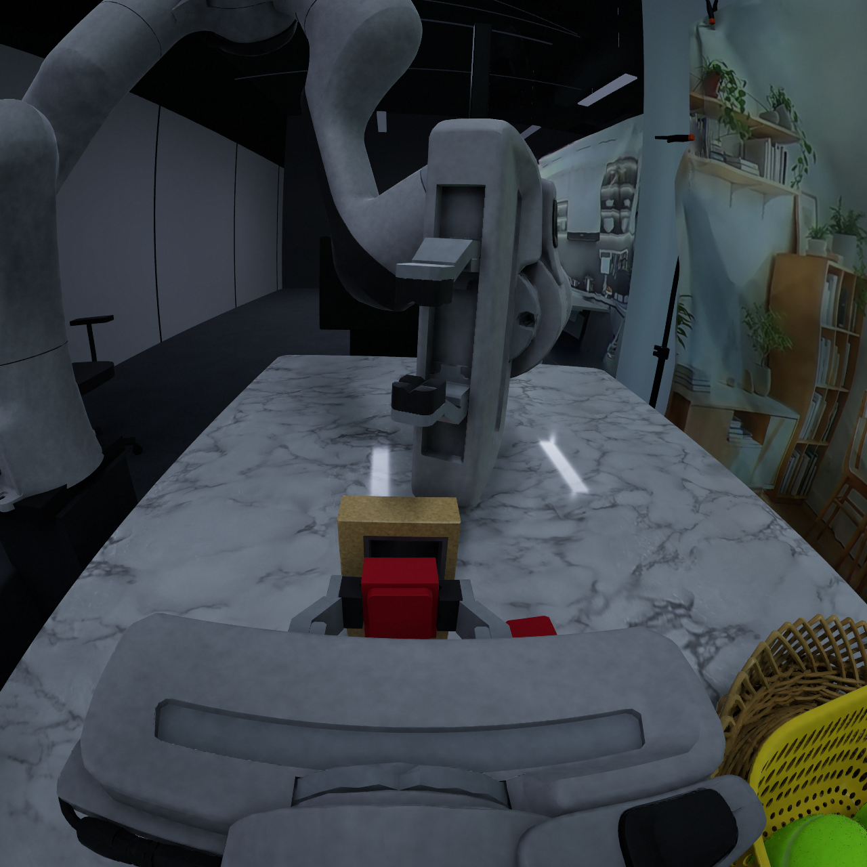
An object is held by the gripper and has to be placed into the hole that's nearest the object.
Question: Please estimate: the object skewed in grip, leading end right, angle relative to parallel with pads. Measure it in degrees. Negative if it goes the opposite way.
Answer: -1

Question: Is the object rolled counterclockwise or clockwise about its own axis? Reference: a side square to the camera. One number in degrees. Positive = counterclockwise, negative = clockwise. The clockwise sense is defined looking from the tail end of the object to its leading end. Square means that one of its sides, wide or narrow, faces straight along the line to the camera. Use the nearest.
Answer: 0

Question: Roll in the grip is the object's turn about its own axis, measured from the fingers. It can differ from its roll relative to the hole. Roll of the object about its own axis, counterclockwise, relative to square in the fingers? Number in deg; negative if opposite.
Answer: 2

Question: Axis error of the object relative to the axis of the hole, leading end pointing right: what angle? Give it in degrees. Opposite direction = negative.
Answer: 0

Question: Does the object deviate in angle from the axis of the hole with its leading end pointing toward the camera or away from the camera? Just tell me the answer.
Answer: Away

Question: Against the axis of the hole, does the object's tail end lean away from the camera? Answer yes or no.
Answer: No

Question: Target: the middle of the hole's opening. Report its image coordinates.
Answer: (405, 568)

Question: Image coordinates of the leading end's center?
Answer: (400, 585)

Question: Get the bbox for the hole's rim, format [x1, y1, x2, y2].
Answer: [368, 539, 442, 593]

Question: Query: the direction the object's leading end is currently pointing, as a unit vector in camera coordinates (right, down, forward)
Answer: [-0.07, -0.31, 0.95]

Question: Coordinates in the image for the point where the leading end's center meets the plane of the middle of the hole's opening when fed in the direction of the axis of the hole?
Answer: (400, 568)

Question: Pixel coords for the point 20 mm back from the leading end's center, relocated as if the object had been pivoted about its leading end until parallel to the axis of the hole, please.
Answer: (400, 617)
